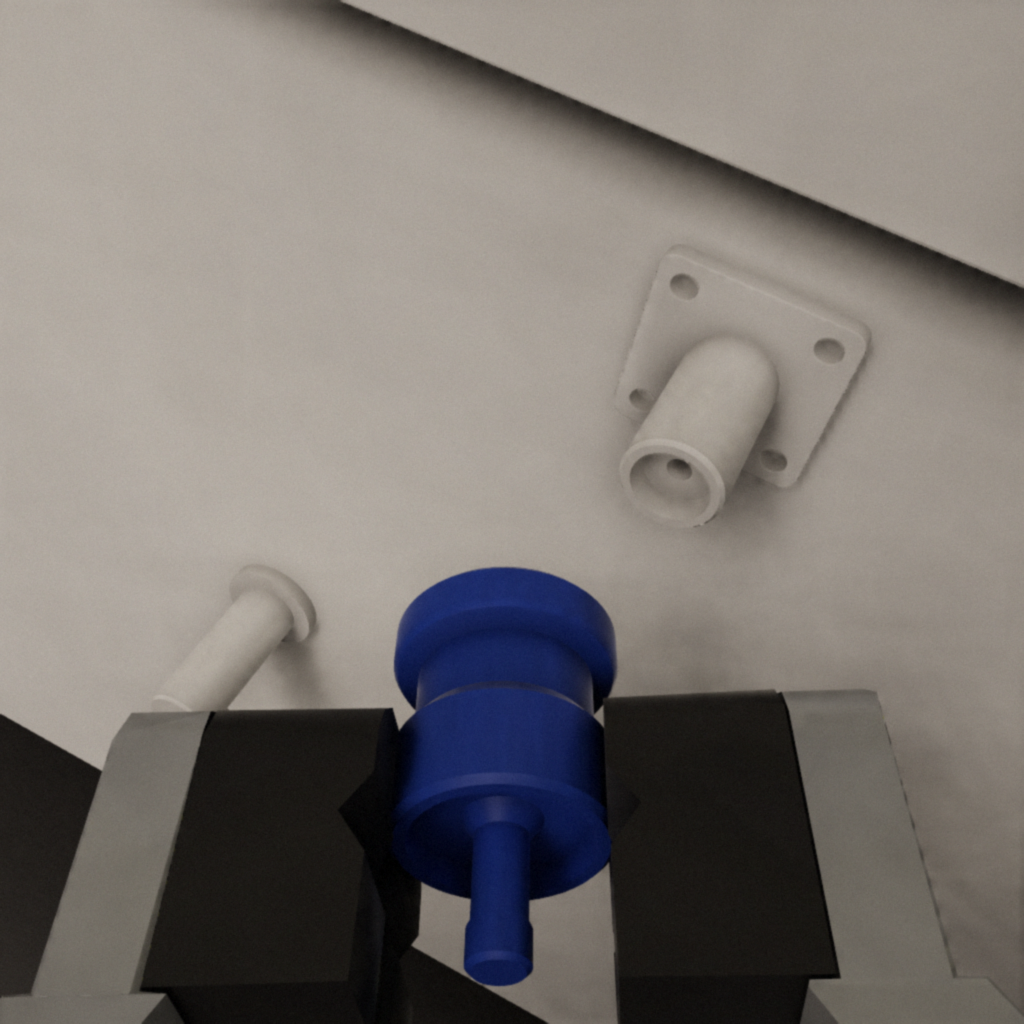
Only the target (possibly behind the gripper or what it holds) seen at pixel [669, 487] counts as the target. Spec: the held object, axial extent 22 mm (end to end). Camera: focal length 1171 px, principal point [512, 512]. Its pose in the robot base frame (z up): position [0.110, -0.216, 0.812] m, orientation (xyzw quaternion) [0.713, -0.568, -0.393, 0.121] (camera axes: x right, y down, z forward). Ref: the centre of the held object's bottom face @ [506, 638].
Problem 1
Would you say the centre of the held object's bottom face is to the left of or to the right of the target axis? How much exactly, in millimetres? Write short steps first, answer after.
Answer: Leading end at [506, 638], target at [669, 487]
Gap along the axis ≈ 18.3 mm
Pushed straight on, it lands at [609, 470]
Its miss has a component of 60.0 px left
Scale that way ≈ 13.42 px/mm
Offset = 60.0 / 13.42 = 4.5 mm
Answer: Left, 4.5 mm
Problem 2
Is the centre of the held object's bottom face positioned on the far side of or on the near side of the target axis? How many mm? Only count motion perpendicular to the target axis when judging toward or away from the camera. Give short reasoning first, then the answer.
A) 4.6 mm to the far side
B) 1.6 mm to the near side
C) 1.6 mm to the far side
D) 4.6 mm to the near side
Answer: Leading end at [506, 638], target at [669, 487]
Gap along the axis ≈ 18.3 mm
Pushed straight on, it lands at [609, 470]
Its miss has a component of 15.4 px to the far side
Scale that way ≈ 9.67 px/mm
Offset = 15.4 / 9.67 = 1.6 mm
Answer: C
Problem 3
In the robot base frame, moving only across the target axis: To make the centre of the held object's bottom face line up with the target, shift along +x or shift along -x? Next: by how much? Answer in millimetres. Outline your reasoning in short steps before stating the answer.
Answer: Move right ≈ 4.5 mm, along [-0.26, -0.96, 0.00]
Move to the far side ≈ -1.6 mm, along [-0.96, 0.26, 0.00]
x: 4.5 × -0.26 + -1.6 × -0.96 = 0.4 mm
Answer: +x, 0.4 mm
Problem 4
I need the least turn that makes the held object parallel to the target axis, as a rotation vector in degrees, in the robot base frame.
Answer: [-24, -1, 0]
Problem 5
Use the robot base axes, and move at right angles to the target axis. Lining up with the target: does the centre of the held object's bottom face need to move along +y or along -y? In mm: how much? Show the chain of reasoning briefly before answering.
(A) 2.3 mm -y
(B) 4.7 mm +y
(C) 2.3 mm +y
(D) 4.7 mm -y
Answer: Move right ≈ 4.5 mm, along [-0.26, -0.96, 0.00]
Move to the far side ≈ -1.6 mm, along [-0.96, 0.26, 0.00]
y: 4.5 × -0.96 + -1.6 × 0.26 = -4.7 mm
Answer: D
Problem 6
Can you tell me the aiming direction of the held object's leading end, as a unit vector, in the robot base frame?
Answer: [-0.02, 0.41, -0.91]
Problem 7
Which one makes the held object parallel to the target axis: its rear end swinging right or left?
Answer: Left
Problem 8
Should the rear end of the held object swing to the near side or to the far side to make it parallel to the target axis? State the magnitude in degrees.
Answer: Far side, 8°
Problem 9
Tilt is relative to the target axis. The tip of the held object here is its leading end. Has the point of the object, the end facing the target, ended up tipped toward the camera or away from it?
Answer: Away from it
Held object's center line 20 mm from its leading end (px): [499, 927]
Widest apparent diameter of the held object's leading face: 218 px
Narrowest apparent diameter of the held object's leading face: 143 px
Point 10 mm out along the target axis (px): [620, 575]
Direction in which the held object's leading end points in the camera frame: [0.02, -0.68, 0.73]
